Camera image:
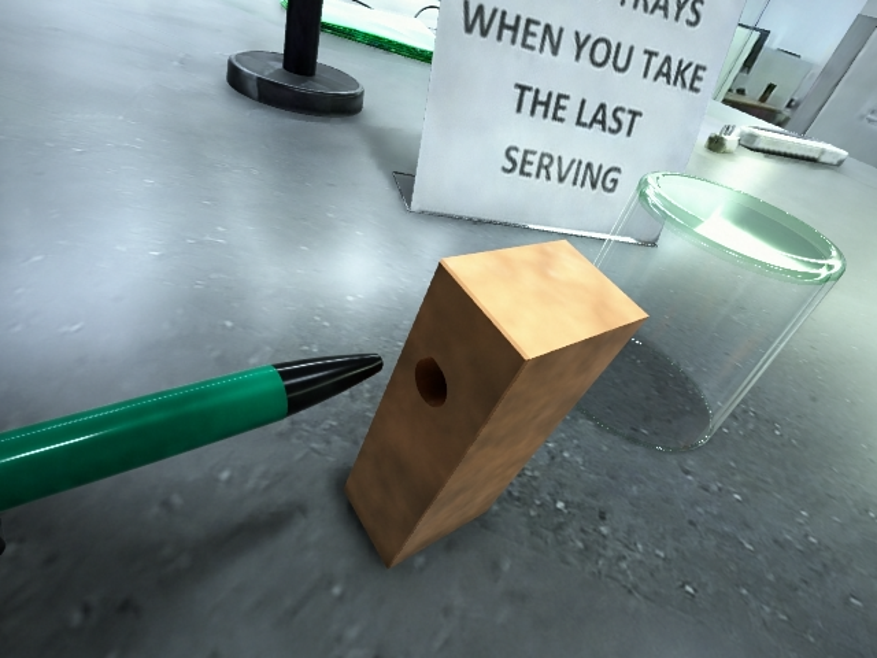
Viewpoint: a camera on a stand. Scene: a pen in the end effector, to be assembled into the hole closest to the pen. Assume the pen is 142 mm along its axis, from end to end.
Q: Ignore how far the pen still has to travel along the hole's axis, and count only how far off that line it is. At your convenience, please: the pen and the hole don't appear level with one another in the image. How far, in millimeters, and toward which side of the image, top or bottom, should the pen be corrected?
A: Toward the bottom, 7 mm
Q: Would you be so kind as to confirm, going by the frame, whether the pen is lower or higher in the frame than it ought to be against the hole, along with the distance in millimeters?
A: Higher, 7 mm
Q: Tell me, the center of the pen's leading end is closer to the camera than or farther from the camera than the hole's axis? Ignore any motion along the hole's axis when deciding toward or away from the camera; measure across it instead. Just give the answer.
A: farther
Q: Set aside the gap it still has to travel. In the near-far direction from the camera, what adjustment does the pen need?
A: Move it nearer the camera.
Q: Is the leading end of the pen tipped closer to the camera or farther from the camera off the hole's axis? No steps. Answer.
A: farther
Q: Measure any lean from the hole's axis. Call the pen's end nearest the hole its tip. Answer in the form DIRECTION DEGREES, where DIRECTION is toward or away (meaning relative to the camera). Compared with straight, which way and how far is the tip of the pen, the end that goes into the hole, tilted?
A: away 3
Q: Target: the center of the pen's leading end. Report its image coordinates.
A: (378, 361)
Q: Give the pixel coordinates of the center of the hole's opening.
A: (430, 381)
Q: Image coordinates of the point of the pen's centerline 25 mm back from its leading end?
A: (258, 396)
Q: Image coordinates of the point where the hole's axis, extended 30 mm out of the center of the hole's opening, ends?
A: (296, 427)
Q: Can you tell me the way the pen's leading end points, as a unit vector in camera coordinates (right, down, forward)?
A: [0.74, -0.20, 0.64]
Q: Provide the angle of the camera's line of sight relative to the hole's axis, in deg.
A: 55
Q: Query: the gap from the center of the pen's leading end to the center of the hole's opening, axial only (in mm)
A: 10
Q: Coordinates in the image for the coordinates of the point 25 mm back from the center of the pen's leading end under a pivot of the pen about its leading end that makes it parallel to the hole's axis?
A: (256, 396)
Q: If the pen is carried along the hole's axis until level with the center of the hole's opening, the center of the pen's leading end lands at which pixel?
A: (416, 351)
